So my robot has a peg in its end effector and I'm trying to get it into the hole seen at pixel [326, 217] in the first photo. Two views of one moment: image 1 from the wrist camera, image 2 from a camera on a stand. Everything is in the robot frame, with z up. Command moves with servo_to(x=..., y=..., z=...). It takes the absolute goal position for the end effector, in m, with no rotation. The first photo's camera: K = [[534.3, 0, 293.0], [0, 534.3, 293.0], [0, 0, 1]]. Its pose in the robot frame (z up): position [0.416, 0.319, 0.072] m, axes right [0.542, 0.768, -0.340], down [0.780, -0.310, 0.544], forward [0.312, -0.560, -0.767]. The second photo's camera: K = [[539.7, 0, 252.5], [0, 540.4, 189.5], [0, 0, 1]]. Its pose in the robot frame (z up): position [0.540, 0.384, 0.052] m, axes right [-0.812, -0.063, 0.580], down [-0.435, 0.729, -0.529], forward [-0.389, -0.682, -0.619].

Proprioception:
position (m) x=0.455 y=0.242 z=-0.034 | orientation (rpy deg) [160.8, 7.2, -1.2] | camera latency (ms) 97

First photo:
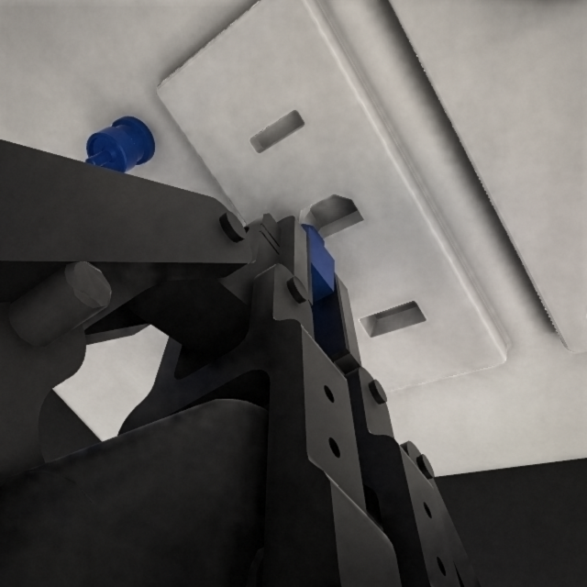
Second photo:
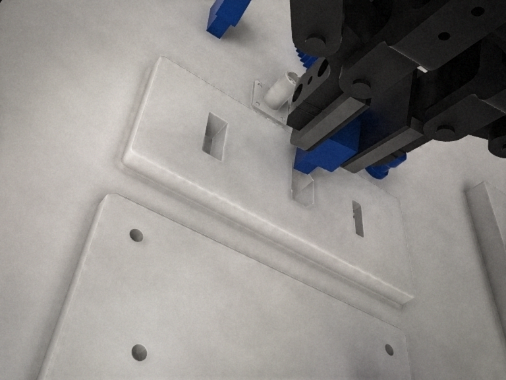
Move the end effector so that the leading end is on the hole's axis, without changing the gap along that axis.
servo_to(x=0.453, y=0.254, z=-0.034)
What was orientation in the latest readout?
[160.8, 7.2, -1.2]
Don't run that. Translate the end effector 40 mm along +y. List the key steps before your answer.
Now at x=0.455 y=0.242 z=-0.034
Move by x=0.000 y=0.040 z=0.000
x: 0.455 + 0.000 = 0.455
y: 0.242 + 0.040 = 0.282
z: -0.034 + 0.000 = -0.034
Answer: servo_to(x=0.455, y=0.282, z=-0.034)
